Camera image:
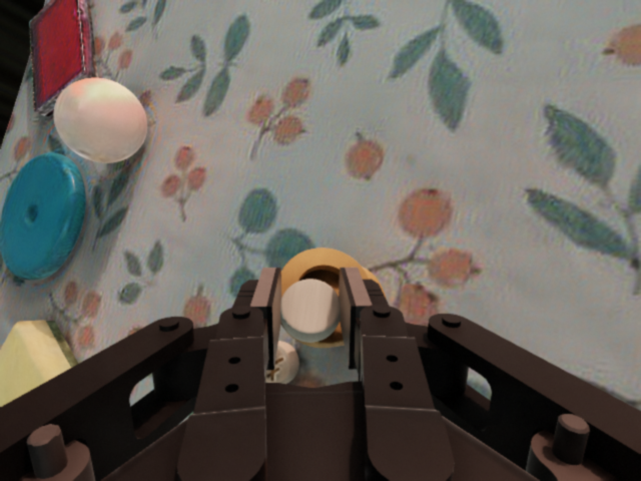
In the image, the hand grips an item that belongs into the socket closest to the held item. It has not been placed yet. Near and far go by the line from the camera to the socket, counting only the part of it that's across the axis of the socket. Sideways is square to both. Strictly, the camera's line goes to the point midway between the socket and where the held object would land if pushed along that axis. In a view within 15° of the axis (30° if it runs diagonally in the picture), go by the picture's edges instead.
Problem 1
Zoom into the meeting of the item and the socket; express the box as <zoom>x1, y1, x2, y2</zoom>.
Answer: <zoom>190, 190, 410, 410</zoom>
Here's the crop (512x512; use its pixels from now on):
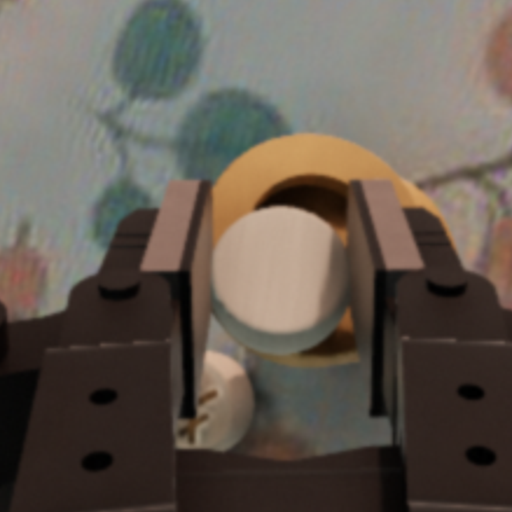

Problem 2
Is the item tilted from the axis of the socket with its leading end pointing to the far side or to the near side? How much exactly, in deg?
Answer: Near side, 4 degrees

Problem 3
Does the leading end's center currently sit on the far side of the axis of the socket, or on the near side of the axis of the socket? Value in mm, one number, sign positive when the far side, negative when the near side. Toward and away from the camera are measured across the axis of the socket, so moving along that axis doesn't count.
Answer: -12.9

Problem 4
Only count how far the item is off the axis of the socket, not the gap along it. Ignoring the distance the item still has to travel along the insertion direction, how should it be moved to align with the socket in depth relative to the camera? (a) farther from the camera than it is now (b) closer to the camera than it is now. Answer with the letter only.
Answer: a
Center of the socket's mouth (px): [315, 239]
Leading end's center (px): [280, 290]
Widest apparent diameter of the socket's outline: 140 px
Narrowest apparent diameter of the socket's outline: 132 px
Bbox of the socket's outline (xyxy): [245, 174, 383, 309]
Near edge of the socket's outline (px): [281, 298]
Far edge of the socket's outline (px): [347, 183]
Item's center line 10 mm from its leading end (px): [280, 267]
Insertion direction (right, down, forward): [-0.16, 0.40, 0.90]
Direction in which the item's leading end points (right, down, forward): [-0.02, 0.54, 0.84]
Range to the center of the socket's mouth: 17.2 cm
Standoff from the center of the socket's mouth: 4.5 mm
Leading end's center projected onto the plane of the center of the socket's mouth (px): [277, 296]
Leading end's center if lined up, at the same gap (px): [319, 232]
